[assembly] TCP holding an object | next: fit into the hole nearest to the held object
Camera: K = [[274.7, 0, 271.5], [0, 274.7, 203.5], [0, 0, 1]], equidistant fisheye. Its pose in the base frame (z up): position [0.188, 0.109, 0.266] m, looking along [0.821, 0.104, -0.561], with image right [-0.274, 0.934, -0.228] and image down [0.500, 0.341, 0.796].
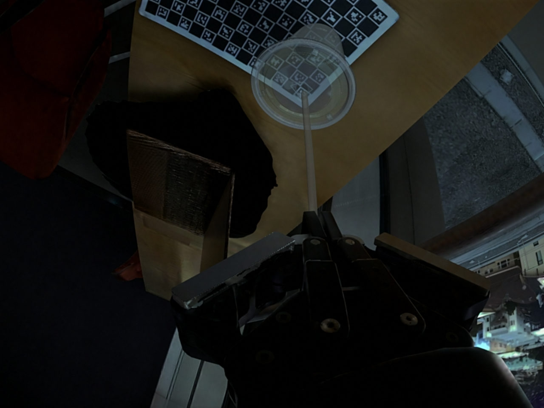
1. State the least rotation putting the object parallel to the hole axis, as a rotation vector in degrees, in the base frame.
[13, -3, 0]
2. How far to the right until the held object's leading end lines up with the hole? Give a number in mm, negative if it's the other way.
-4.1
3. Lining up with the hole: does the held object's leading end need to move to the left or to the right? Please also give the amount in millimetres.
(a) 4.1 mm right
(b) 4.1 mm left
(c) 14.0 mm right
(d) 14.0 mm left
b
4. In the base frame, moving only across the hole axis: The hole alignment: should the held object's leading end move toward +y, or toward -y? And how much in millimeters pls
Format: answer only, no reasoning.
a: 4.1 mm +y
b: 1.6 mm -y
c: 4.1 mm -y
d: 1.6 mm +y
c
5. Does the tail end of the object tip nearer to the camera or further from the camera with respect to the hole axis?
Further
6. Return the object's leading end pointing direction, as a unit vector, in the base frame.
[-0.06, -0.23, -0.97]
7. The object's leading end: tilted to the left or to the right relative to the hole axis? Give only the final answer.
Left
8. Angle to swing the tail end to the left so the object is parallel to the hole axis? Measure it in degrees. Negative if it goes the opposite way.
+13
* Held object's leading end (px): (304, 93)
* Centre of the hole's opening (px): (300, 89)
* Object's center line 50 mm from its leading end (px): (307, 131)
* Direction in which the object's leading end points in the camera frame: [0.02, -0.88, 0.47]
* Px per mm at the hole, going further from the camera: 0.9
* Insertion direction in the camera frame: [0.23, -0.80, 0.56]
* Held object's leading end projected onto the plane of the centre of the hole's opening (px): (304, 91)
